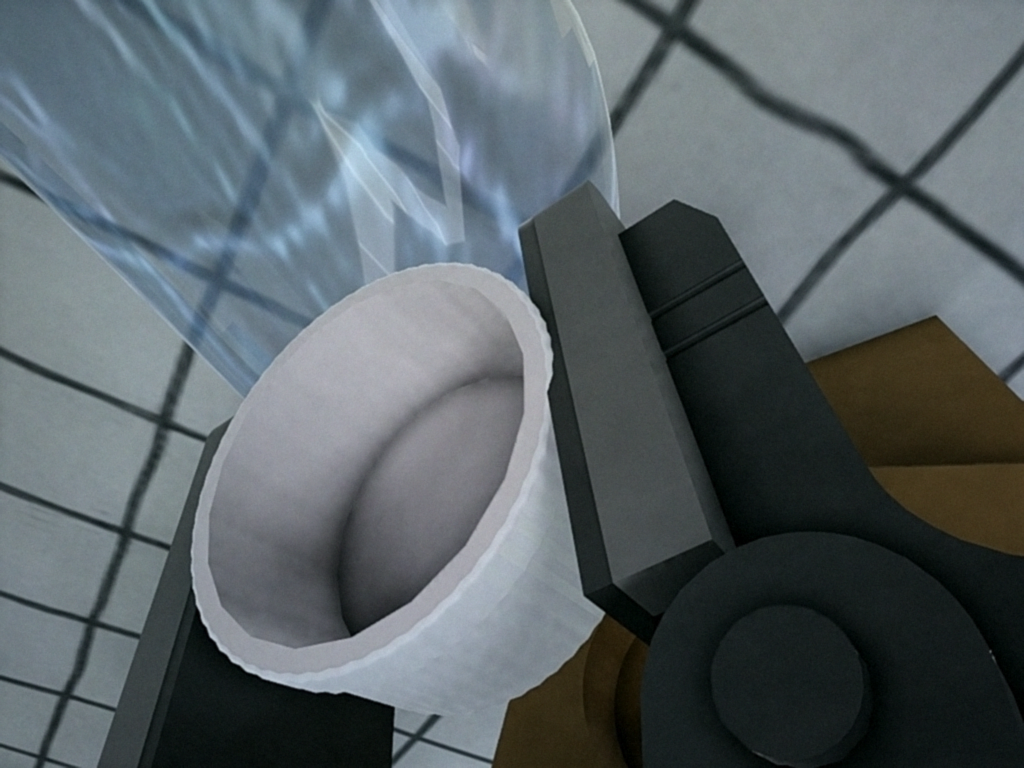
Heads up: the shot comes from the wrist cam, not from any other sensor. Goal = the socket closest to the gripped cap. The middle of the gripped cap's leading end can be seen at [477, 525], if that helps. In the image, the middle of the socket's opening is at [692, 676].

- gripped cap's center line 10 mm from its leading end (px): [408, 478]
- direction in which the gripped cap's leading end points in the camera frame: [0.51, 0.50, 0.70]
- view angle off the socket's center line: 27°
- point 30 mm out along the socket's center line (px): [584, 582]
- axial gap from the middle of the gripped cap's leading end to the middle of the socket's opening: 47.1 mm
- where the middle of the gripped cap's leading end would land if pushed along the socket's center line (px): [683, 692]
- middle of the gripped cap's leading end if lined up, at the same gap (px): [493, 503]

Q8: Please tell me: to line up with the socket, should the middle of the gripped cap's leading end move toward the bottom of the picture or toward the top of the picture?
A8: up

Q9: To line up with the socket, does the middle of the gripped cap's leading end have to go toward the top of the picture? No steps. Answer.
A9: yes

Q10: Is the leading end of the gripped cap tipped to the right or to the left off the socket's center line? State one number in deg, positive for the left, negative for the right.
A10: 1

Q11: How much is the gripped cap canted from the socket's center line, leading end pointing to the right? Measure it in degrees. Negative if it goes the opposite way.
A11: -1

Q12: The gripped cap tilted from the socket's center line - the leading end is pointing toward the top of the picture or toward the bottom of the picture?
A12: up

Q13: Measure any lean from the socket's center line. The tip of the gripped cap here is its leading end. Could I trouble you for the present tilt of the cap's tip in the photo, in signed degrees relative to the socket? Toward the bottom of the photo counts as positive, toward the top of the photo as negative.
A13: -6°
